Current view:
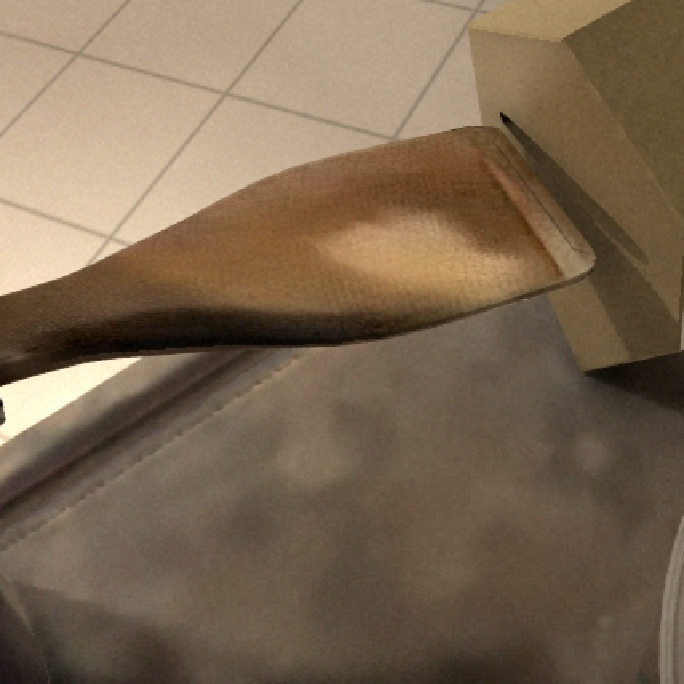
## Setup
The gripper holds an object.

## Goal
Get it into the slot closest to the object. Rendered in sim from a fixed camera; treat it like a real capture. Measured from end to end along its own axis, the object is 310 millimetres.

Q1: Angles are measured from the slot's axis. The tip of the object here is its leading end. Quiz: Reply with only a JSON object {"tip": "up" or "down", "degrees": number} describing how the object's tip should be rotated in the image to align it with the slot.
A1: {"tip": "up", "degrees": 14}

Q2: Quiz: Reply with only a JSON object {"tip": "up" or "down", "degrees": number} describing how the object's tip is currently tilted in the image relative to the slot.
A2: {"tip": "down", "degrees": 14}

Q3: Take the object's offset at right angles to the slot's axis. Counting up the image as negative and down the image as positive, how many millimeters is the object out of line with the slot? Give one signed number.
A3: -2 mm

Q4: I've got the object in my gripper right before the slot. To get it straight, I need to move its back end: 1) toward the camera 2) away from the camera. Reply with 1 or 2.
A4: 2

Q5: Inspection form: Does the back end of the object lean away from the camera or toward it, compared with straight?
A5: The back end leans 9° toward the camera.
